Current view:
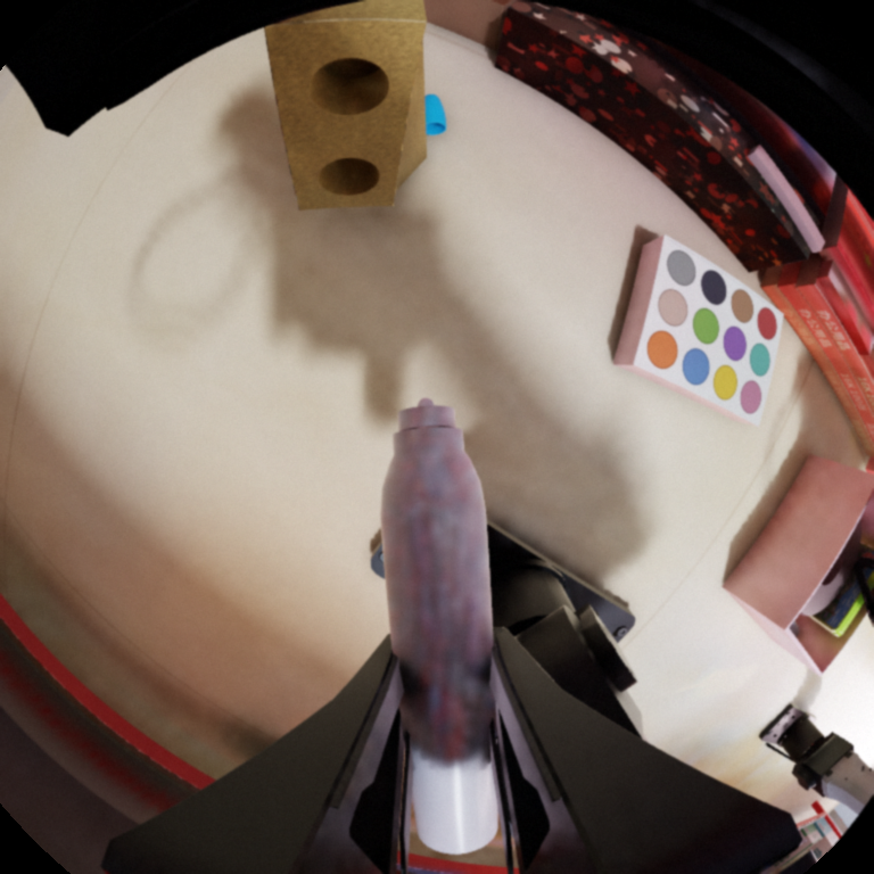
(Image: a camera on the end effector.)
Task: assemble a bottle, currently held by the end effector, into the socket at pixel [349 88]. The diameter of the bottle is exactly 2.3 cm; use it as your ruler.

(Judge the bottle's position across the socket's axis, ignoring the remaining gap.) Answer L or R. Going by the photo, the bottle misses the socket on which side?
R
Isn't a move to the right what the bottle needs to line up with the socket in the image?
No
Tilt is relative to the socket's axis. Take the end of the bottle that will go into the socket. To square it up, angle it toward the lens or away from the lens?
Toward the lens
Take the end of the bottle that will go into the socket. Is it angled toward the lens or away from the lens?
Away from the lens
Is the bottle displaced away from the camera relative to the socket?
No
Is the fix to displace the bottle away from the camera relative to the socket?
Yes
